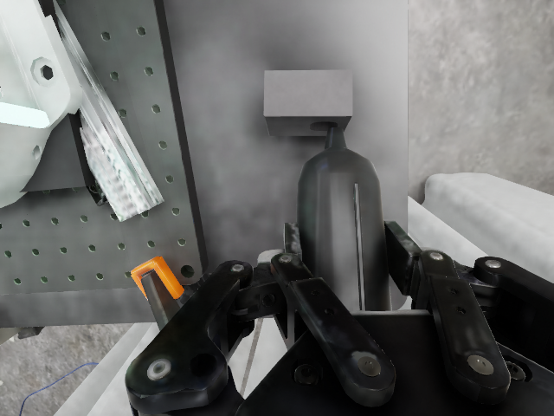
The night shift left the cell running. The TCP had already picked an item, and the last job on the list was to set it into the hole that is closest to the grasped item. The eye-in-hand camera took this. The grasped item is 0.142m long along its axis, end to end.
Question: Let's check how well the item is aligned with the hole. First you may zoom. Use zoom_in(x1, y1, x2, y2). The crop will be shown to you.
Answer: zoom_in(250, 90, 410, 250)
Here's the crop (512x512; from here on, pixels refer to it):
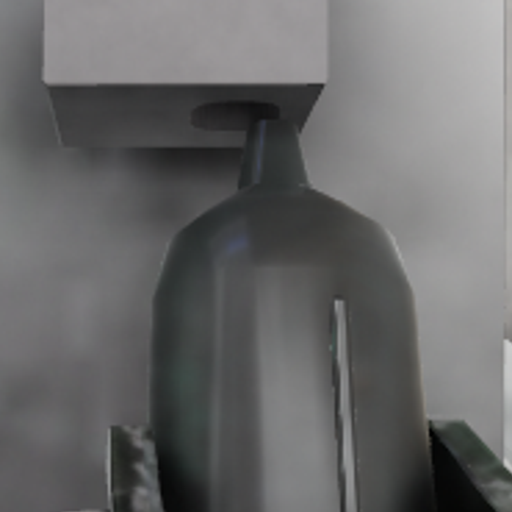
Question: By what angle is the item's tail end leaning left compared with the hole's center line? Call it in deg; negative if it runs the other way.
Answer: -2
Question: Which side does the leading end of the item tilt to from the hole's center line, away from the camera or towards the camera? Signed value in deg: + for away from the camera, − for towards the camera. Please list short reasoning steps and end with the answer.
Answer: If it were straight, the item would be seen about 72° from end-on
It's seen about 59° from end-on
Its tail end leans 72 - 59 = 13° towards the camera, so its leading end points away from the camera
So: 13
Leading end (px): (270, 132)
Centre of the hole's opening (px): (235, 116)
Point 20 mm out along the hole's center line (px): (234, 220)
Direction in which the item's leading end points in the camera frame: [0.03, -0.96, 0.29]
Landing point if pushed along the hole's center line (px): (271, 112)
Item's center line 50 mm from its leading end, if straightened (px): (270, 398)
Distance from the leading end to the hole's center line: 7.0 mm
